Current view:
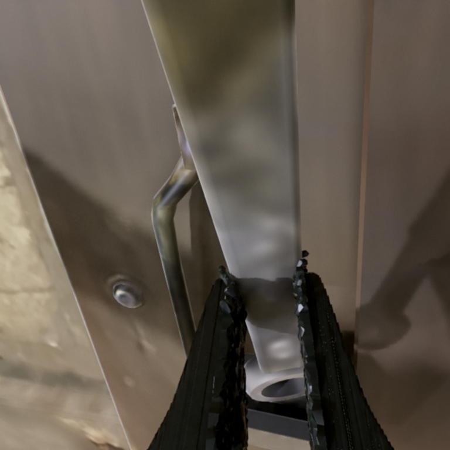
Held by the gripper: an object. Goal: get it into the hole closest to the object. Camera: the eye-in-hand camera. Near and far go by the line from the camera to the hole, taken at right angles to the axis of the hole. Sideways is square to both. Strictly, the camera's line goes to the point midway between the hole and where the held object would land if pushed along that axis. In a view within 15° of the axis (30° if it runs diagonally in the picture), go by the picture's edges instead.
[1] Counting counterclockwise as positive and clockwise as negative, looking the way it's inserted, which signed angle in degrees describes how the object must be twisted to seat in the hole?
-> -24°

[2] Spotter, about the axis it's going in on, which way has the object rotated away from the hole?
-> Counterclockwise

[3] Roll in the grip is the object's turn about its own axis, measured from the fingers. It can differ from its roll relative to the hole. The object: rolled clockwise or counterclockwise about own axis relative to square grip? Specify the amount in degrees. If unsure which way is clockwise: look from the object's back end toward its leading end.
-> 11 degrees counterclockwise

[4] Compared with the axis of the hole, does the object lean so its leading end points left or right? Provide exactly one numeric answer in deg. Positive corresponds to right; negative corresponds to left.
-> -3

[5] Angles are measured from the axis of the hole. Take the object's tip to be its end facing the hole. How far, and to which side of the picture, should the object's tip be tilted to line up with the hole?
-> 3° to the right
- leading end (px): (287,386)
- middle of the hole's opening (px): (279,401)
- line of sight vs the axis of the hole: 16 degrees
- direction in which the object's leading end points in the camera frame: [0.15, 0.55, 0.82]
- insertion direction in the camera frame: [0.21, 0.52, 0.83]
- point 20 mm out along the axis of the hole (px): (272,386)
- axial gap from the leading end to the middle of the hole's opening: 19 mm
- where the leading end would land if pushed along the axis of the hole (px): (292,400)
